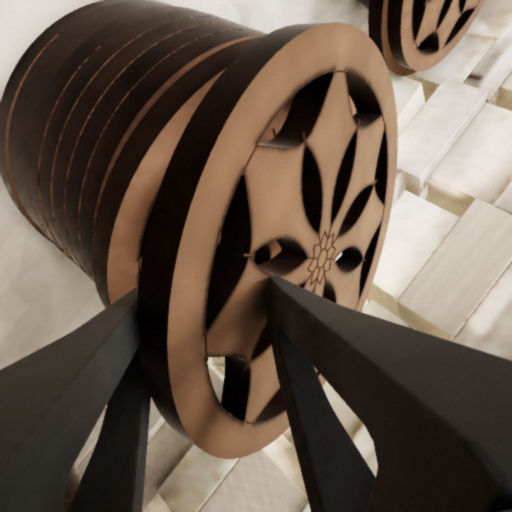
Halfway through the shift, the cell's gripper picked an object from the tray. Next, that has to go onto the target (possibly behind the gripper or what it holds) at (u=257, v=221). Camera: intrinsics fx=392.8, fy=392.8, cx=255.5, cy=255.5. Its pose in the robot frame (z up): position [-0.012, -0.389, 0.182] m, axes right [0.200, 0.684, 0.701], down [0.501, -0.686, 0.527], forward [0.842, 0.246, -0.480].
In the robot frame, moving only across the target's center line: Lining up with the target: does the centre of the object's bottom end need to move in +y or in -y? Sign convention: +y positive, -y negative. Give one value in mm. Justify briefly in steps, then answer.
Move down in the image ≈ -0.6 mm, along [0.36, -0.93, 0.00]
Move away from the camera ≈ 16.7 mm, along [0.93, 0.36, 0.00]
y: -0.6 × -0.93 + 16.7 × 0.36 = 6.6 mm
So: 6.6
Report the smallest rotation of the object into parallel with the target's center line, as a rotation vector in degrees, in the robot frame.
[14, 9, 0]
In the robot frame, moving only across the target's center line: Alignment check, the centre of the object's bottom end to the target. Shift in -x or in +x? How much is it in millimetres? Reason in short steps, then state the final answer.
Move down in the image ≈ -0.6 mm, along [0.36, -0.93, 0.00]
Move away from the camera ≈ 16.7 mm, along [0.93, 0.36, 0.00]
x: -0.6 × 0.36 + 16.7 × 0.93 = 15.3 mm
So: +x, 15.3 mm
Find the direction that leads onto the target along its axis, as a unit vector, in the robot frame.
[0.00, 0.00, -1.00]
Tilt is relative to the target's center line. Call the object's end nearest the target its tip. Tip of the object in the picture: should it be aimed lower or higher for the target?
higher
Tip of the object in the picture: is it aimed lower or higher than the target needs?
lower
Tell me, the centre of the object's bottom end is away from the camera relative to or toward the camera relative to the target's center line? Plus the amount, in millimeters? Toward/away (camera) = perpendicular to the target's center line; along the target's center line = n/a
toward, 16.7 mm
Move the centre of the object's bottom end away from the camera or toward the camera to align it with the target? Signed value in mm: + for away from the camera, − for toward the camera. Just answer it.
16.7
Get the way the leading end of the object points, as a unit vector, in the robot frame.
[0.15, -0.24, -0.96]
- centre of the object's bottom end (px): (297, 250)
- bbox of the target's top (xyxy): [107, 45, 357, 351]
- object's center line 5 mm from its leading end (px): (309, 254)
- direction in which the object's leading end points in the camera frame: [-0.81, -0.27, 0.53]
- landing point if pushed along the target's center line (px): (238, 210)
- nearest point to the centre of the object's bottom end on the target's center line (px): (312, 259)
